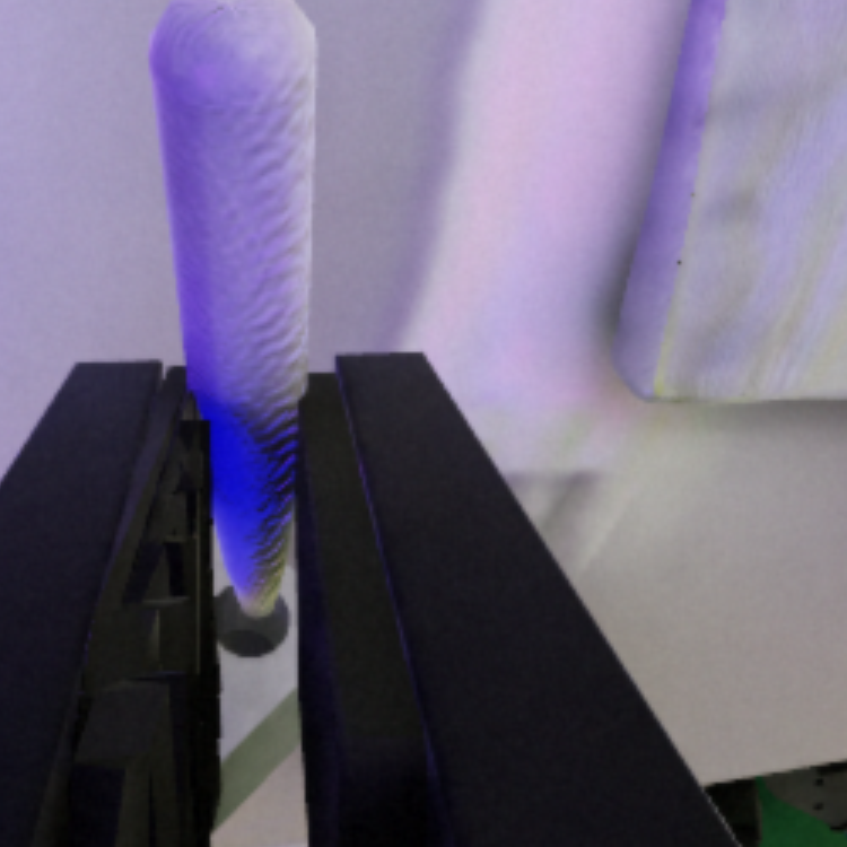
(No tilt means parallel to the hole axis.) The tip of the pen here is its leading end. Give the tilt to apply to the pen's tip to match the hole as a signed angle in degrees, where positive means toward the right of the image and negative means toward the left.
-5°

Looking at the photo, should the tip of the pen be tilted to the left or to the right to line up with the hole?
To the left.

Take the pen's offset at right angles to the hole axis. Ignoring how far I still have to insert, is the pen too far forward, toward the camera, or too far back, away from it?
It's too far forward.

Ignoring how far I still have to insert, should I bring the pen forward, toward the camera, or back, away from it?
I should bring it back.

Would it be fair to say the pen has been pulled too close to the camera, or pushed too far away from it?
pulled

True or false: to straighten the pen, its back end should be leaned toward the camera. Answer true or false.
true

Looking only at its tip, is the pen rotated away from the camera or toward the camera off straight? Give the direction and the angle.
Toward the camera, 4°

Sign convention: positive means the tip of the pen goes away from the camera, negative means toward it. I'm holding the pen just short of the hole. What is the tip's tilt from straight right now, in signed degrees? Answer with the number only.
-4
